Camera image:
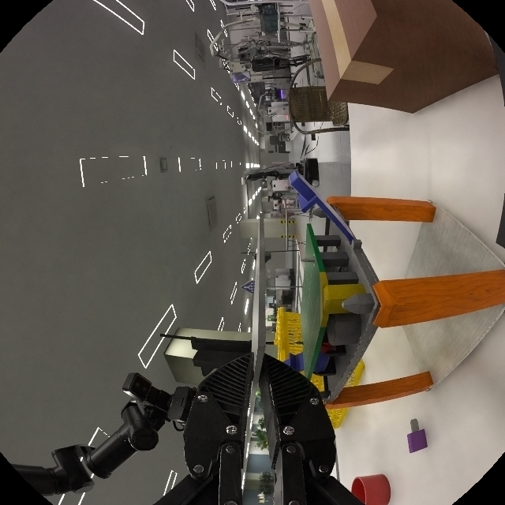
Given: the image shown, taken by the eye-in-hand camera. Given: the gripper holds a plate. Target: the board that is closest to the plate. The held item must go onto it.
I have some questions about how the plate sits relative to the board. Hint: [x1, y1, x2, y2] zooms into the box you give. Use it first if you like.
[180, 160, 460, 440]
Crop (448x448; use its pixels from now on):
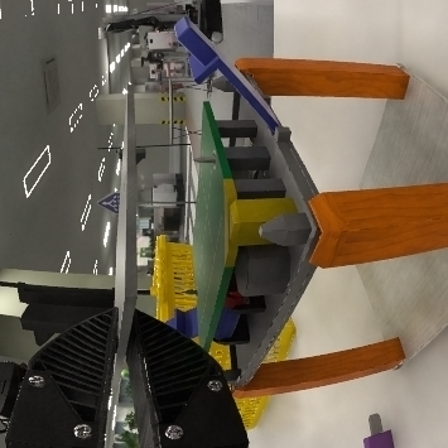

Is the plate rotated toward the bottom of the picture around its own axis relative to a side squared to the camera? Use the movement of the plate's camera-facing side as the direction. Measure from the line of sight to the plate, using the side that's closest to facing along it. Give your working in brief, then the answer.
Across its leading end, its midline runs from (123, 363) to (126, 176)
Square to the camera, that would run from (120, 362) to (130, 145)
So it's rolled about 34° toward the top of the picture
Final answer: no

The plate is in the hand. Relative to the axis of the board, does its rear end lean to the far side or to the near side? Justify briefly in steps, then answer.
If it were straight, the plate would be seen about 95° from end-on
It's seen about 88° from end-on
Its rear end leans 95 - 88 = 7° to the near side, so its leading end points to the far side
Final answer: near side

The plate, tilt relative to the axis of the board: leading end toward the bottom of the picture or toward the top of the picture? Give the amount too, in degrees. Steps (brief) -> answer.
Leading end at (125, 254)
10 mm back along its center line: (107, 253)
If it were straight, that would be at (107, 253)
The difference has a component of 0.6 px toward the top of the picture
At about 1.77 px/mm, that's 0.6 / 1.77 = 0.3 mm
Its rear end leans asin(0.3 / 10) = 2° that way, so its leading end points toward the bottom of the picture
Final answer: down, 2°

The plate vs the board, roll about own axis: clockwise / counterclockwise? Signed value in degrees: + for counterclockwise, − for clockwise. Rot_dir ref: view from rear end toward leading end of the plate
-5

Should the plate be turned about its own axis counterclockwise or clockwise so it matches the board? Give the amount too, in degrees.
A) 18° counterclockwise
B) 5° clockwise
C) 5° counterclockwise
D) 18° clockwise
C

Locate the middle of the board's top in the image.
(205, 239)

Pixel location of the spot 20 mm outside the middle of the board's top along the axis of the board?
(171, 240)

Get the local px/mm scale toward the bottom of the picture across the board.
1.7

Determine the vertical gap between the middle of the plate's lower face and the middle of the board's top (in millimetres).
45.6 mm

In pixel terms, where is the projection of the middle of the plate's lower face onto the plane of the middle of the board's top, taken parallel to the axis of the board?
(207, 253)

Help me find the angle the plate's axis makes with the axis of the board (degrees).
8°
